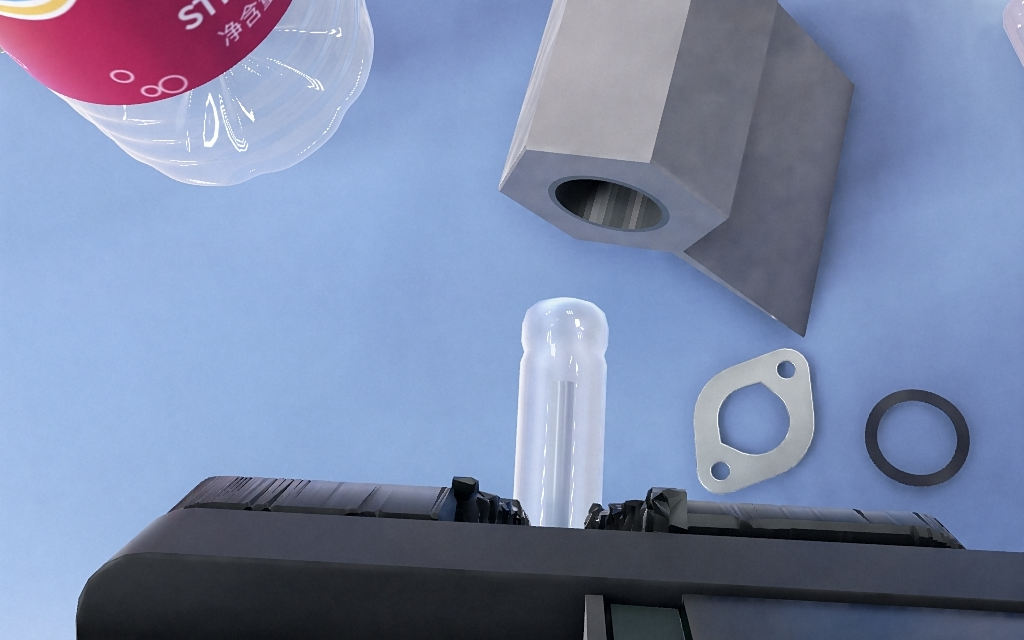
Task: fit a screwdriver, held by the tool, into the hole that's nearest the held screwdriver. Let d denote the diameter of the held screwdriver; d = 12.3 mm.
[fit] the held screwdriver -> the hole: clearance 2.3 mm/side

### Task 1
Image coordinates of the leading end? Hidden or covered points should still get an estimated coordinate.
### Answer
(566, 299)
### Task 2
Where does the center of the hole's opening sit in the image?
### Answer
(608, 205)
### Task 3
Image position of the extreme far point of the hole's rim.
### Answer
(602, 225)
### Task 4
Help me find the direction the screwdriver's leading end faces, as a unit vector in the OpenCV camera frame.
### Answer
[0.05, -0.98, 0.17]
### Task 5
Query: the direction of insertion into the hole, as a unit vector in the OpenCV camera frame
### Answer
[0.26, -0.93, 0.27]
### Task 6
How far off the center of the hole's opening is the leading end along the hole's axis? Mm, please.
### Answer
18.9 mm
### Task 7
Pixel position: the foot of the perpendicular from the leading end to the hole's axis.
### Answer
(578, 318)
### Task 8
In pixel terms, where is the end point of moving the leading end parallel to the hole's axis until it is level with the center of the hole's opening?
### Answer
(597, 181)
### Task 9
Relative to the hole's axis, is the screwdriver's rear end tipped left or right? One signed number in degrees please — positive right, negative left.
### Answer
12
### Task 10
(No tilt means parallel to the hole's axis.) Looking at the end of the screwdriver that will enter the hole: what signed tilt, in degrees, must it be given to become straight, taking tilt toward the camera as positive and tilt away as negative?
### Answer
-6°
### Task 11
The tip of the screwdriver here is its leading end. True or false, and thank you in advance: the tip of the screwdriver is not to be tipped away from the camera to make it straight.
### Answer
False
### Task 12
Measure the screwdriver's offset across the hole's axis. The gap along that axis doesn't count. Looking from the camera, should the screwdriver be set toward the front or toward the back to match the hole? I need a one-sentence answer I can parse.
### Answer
It should be set toward the back.
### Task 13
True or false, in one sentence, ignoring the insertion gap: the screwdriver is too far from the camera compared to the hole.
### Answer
False, it is not too far from the camera.
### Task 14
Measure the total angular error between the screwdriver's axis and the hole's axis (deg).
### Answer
14°
